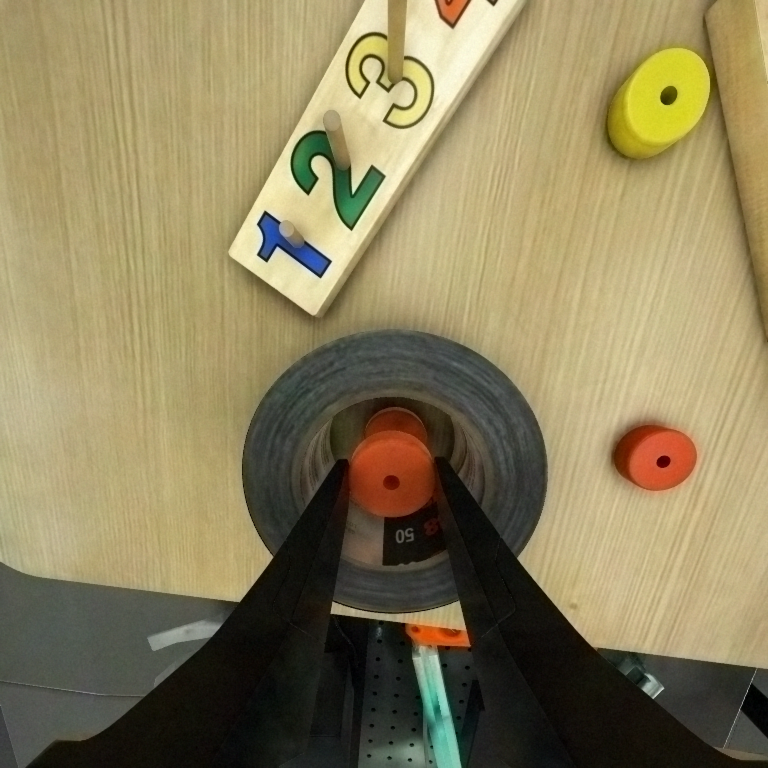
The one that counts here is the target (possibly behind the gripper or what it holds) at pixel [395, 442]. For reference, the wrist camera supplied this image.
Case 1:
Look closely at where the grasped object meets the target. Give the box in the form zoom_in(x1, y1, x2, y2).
zoom_in(290, 340, 470, 520)
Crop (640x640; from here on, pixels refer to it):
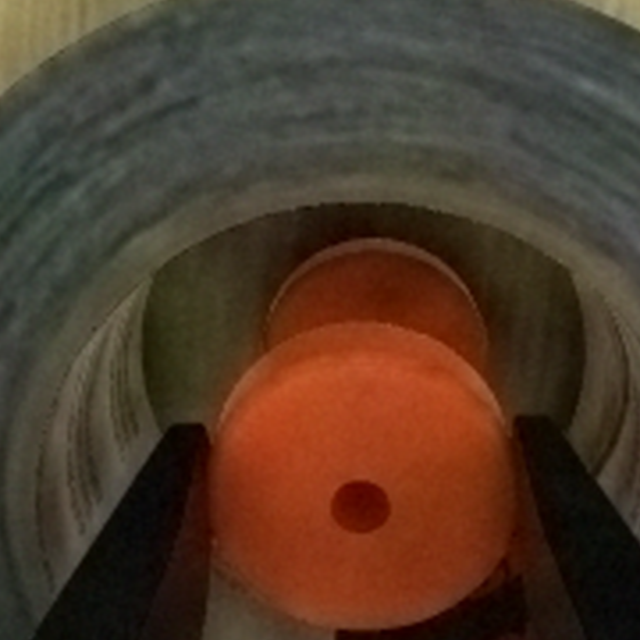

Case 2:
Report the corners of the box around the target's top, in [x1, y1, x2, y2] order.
[260, 255, 488, 470]

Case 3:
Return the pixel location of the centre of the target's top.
[374, 364]

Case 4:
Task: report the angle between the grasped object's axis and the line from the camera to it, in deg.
32

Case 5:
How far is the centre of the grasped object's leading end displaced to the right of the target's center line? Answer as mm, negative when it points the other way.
-2.1

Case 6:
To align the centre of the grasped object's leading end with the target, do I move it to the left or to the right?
right

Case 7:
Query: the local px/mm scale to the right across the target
6.2

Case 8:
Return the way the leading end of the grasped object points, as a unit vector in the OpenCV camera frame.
[0.03, -0.22, 0.98]

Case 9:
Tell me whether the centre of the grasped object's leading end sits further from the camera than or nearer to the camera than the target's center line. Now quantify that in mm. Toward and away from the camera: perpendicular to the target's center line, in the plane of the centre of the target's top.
0.2 mm nearer

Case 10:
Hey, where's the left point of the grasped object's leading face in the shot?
[216, 454]

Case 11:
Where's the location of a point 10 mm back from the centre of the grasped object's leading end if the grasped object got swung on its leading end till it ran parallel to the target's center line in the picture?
[361, 497]

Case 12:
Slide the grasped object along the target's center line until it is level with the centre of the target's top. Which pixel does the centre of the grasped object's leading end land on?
[360, 363]

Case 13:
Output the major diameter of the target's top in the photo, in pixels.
230

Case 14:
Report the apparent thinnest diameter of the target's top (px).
215

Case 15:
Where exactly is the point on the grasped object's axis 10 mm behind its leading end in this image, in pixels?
[361, 501]

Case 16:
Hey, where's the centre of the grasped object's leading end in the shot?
[361, 452]
